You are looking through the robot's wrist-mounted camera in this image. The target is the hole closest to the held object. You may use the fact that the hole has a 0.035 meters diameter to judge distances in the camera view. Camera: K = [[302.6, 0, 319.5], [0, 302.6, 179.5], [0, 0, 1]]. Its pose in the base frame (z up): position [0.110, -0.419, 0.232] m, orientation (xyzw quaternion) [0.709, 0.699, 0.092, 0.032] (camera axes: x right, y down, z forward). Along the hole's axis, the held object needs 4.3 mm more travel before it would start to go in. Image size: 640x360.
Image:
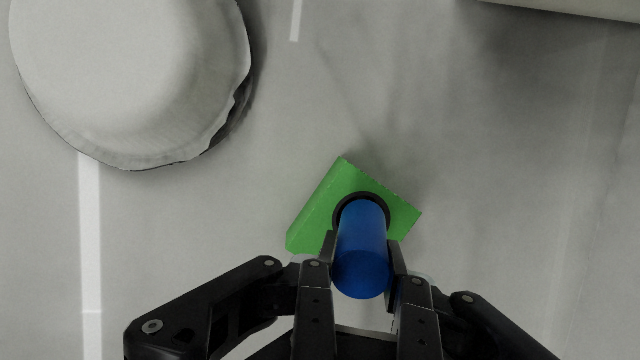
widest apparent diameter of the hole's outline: 51 px
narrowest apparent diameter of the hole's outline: 48 px
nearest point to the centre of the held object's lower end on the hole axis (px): (362, 222)
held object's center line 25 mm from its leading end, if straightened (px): (372, 231)
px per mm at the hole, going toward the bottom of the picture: 1.4
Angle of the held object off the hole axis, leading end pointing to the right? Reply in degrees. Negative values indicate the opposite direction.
14
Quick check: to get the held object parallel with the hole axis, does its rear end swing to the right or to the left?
right
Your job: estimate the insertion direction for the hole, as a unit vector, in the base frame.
[0.00, 0.00, -1.00]
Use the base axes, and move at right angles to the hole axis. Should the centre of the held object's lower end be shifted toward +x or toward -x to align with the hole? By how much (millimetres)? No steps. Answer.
+x, 2 mm
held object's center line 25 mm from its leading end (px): (361, 237)
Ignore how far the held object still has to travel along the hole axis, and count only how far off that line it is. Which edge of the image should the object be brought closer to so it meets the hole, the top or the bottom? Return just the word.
bottom
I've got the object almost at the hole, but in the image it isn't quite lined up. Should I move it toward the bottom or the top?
bottom
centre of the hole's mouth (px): (361, 220)
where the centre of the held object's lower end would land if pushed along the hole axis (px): (361, 217)
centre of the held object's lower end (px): (362, 219)
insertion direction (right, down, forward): [-0.09, -0.17, 0.98]
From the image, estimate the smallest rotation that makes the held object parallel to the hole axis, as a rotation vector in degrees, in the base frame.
[-14, -9, 0]
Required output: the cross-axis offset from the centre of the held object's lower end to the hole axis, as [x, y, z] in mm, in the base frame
[2.1, 0.0, 0.0]
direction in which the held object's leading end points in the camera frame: [0.15, -0.33, 0.93]
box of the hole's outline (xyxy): [336, 195, 386, 244]
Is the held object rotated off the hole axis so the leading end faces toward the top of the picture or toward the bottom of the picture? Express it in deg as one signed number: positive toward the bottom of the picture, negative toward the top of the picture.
-9
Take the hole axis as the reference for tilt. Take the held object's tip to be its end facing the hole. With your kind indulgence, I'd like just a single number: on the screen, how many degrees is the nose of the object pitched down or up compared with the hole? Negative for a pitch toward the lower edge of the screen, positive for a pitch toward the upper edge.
+9°
